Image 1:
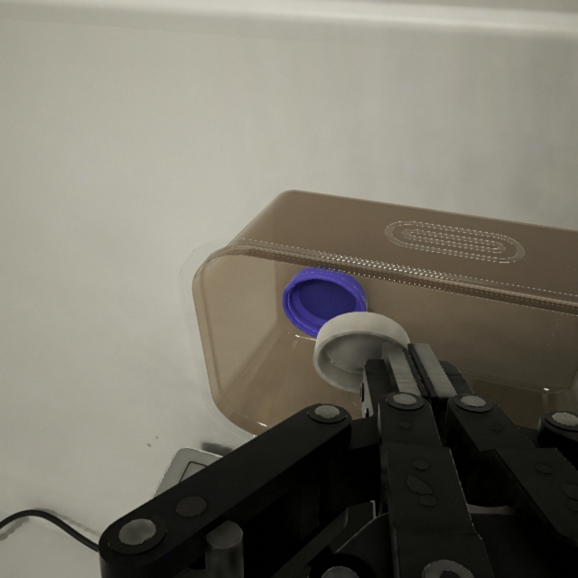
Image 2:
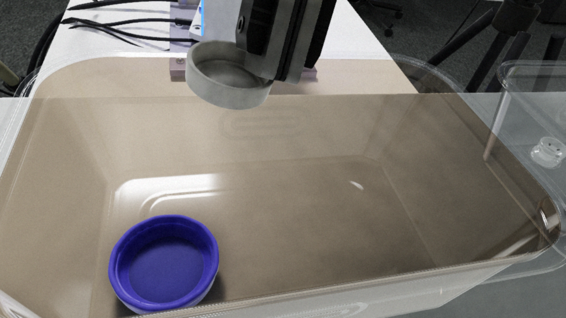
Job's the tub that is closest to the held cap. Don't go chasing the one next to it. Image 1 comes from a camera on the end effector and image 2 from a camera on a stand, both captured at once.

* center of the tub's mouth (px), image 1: [408, 398]
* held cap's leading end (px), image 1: [362, 343]
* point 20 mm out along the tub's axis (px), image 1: [400, 446]
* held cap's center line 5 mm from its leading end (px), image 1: [362, 355]
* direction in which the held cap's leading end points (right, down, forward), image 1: [0.14, -0.67, 0.73]
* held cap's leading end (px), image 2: [227, 83]
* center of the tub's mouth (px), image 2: [291, 137]
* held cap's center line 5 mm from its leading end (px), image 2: [230, 72]
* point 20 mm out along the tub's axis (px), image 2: [301, 87]
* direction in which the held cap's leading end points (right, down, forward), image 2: [-0.31, 0.68, 0.67]
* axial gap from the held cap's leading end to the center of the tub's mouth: 3 mm
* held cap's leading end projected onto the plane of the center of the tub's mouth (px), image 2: [227, 91]
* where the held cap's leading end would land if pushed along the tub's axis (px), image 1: [364, 336]

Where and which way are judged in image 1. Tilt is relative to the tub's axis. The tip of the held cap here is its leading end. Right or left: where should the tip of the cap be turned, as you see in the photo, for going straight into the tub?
right

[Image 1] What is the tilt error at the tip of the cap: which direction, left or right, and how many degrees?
Left, 10°

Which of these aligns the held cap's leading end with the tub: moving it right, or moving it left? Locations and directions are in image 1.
right

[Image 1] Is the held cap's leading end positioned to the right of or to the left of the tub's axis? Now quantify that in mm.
left, 19 mm

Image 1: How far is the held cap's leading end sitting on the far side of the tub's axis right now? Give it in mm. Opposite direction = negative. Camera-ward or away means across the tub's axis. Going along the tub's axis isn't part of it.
-26

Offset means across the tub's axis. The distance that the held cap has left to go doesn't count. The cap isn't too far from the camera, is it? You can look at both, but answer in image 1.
No, it isn't.

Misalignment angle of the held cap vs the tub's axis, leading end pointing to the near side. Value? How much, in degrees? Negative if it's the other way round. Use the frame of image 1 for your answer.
1

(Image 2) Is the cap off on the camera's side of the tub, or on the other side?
the other side
